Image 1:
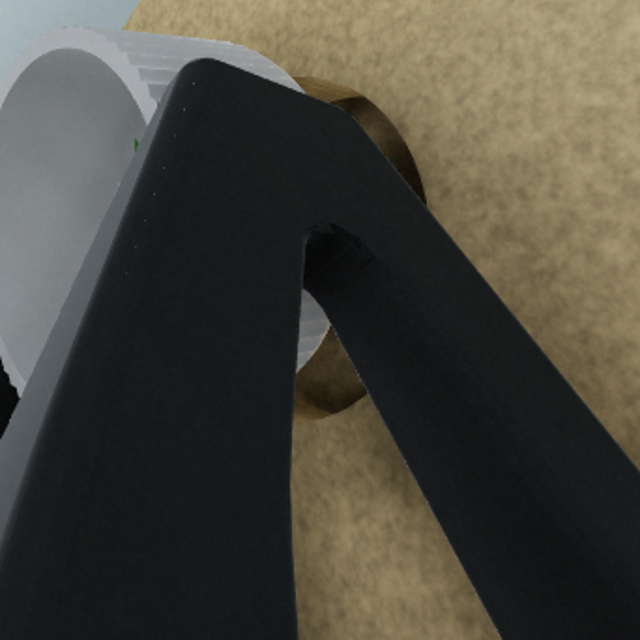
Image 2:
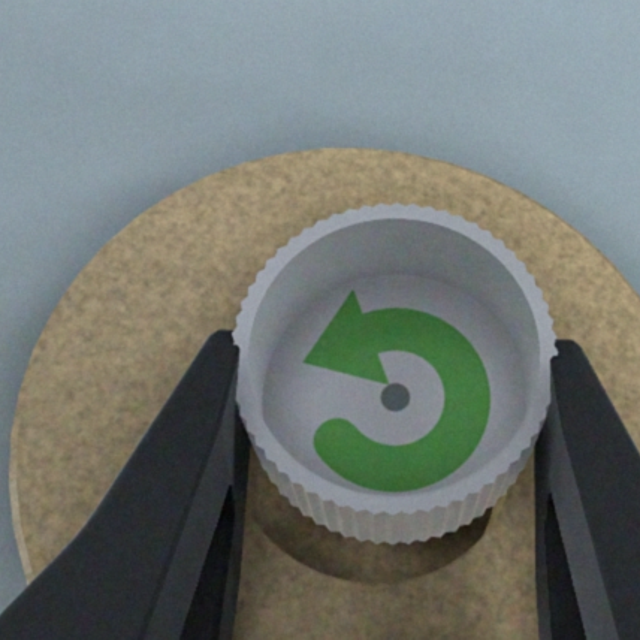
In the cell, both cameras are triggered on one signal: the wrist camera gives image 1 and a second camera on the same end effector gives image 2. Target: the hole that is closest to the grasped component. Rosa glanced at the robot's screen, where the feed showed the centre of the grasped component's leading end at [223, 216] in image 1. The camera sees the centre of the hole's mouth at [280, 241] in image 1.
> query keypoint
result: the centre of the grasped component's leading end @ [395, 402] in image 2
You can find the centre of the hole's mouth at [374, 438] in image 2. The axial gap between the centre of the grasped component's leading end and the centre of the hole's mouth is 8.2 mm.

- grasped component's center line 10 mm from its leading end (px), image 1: [132, 222]
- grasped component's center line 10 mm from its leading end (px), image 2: [395, 373]
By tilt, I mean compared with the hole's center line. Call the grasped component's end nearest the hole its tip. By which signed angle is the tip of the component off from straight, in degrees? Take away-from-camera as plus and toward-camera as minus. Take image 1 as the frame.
-3°
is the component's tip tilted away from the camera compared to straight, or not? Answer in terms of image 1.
no
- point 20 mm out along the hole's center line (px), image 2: [400, 368]
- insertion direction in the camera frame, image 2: [-0.20, 0.50, 0.85]
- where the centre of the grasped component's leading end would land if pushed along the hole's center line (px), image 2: [384, 429]
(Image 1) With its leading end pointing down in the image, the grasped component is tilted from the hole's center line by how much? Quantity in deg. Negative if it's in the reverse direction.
-9
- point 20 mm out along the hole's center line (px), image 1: [116, 220]
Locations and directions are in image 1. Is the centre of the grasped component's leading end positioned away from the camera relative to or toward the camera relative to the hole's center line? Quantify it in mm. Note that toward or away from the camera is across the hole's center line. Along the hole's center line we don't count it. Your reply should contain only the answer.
0.2 mm toward
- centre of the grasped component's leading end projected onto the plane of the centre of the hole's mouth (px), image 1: [283, 225]
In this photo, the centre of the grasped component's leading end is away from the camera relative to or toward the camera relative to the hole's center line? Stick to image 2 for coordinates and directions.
away
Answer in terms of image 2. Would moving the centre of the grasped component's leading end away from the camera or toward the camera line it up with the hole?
toward
